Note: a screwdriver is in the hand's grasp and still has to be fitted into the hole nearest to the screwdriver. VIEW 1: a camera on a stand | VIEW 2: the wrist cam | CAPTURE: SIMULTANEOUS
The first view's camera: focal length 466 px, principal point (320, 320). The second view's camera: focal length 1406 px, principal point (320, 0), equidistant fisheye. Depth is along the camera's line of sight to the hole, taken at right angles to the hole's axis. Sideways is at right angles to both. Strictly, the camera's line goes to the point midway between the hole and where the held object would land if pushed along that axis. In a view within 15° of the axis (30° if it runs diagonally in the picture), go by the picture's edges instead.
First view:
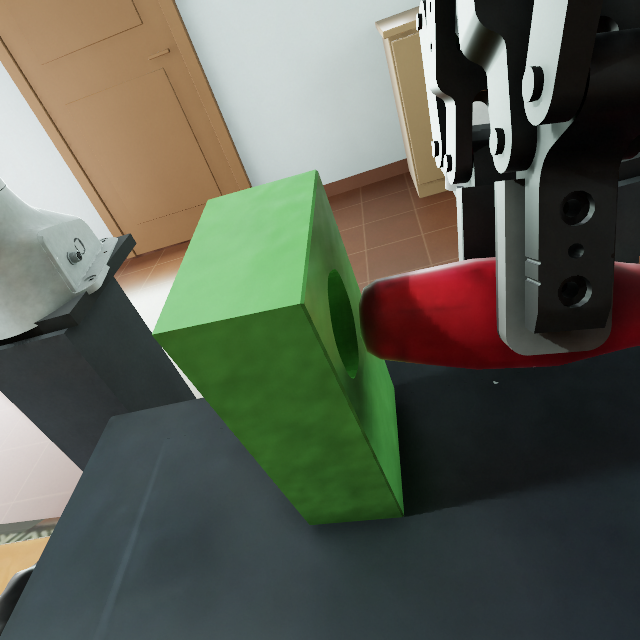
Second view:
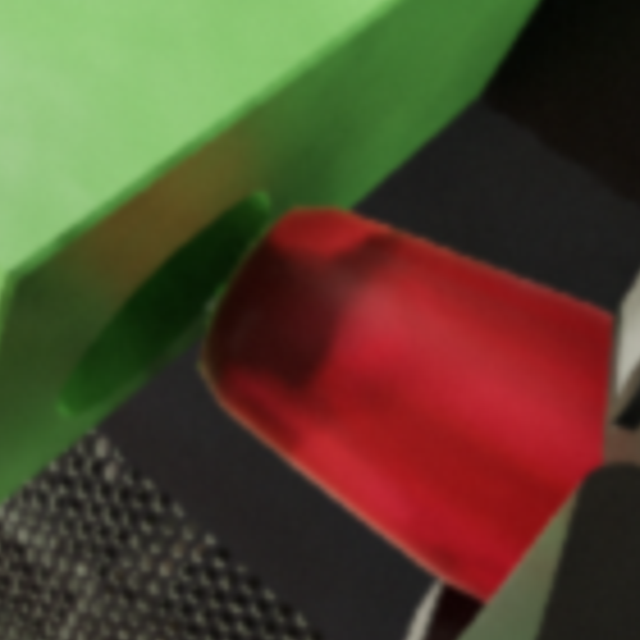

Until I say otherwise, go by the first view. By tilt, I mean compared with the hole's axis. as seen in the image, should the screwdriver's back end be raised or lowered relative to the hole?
it should be raised.
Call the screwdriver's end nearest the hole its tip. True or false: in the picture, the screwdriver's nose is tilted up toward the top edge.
True
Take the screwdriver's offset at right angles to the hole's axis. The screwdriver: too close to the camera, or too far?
Too far
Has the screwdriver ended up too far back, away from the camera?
Yes
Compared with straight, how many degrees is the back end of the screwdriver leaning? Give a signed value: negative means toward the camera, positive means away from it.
+10°
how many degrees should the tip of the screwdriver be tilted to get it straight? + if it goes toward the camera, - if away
-10°
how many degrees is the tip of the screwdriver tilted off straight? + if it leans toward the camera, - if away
+10°
